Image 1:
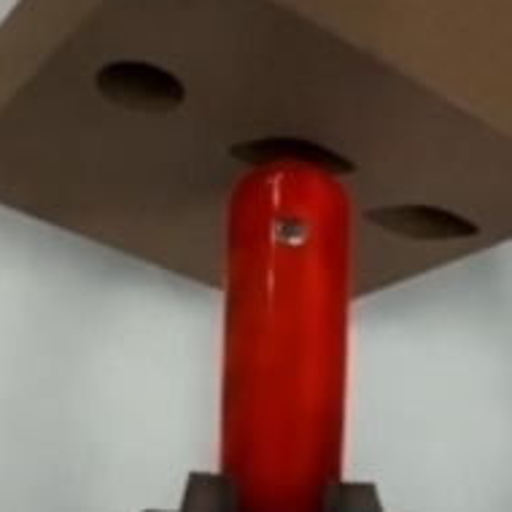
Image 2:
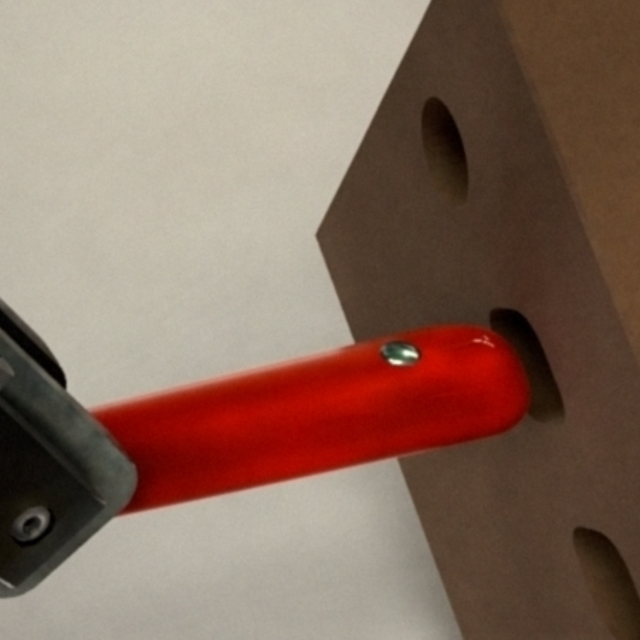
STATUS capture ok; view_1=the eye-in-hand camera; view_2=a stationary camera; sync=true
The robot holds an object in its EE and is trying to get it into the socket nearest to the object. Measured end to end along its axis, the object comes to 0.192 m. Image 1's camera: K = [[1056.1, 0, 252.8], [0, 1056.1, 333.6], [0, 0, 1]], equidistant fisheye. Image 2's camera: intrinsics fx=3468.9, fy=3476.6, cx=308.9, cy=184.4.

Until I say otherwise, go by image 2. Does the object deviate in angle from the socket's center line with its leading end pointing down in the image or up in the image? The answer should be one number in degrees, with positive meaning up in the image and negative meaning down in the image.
-1
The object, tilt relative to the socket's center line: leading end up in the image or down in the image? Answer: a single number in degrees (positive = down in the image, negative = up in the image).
1
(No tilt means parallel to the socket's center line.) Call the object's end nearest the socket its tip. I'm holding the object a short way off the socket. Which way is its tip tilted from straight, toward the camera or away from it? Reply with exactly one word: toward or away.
away
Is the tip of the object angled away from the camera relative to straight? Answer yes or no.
yes
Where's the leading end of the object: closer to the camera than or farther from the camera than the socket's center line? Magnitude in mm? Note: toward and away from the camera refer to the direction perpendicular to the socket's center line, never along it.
closer, 0.3 mm
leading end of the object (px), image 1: [291, 165]
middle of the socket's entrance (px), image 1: [291, 159]
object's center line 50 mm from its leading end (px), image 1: [281, 452]
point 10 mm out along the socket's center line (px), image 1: [283, 212]
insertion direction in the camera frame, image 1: [0.15, -0.93, 0.35]
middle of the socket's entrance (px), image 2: [526, 365]
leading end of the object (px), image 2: [516, 367]
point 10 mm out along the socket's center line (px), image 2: [450, 386]
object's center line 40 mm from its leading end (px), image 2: [219, 440]
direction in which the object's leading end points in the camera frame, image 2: [0.88, -0.19, 0.44]
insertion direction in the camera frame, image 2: [0.93, -0.23, 0.30]
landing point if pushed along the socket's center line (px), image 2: [527, 364]
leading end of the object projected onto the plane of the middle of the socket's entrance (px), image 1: [292, 158]
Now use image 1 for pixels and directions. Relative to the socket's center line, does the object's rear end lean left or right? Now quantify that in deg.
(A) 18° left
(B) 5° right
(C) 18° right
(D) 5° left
B
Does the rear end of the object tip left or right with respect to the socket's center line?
right
